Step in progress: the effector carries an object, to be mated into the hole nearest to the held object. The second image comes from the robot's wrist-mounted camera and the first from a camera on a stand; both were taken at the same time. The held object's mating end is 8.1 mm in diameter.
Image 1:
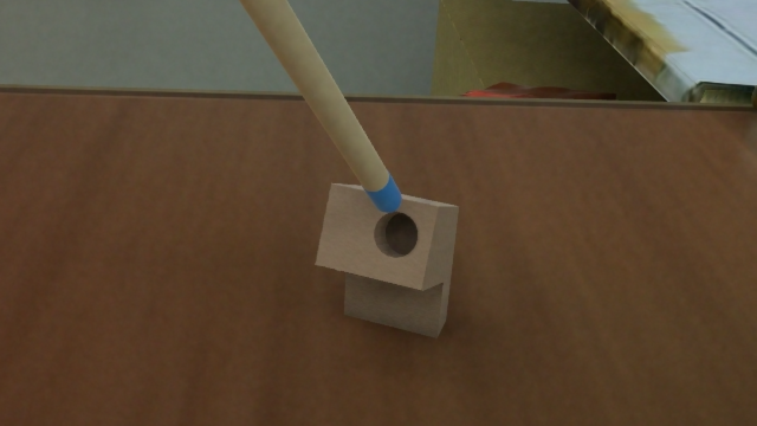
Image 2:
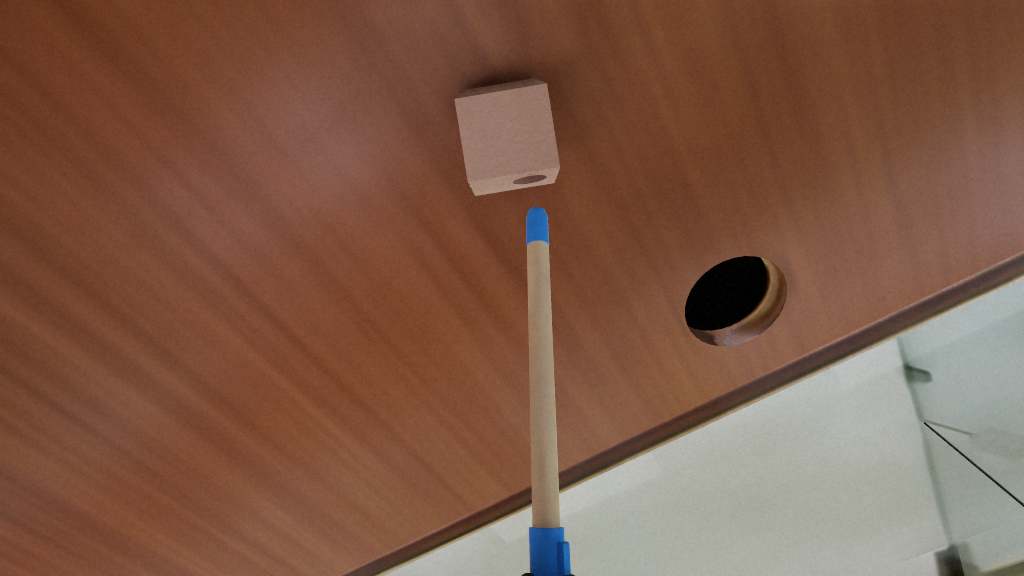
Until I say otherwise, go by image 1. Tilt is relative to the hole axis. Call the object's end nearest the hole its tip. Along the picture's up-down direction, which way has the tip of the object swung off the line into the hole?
Downward
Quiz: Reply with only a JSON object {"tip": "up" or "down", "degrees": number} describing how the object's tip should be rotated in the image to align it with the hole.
{"tip": "up", "degrees": 26}
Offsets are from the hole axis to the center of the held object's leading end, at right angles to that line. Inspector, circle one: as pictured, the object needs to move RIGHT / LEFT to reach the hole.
Left
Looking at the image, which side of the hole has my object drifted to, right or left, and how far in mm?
Right, 2.1 mm
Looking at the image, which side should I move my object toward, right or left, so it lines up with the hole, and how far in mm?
Left, 2.1 mm
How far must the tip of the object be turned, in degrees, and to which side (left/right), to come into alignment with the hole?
2 degrees, left
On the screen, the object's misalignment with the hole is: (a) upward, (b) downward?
(a) upward
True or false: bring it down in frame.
True
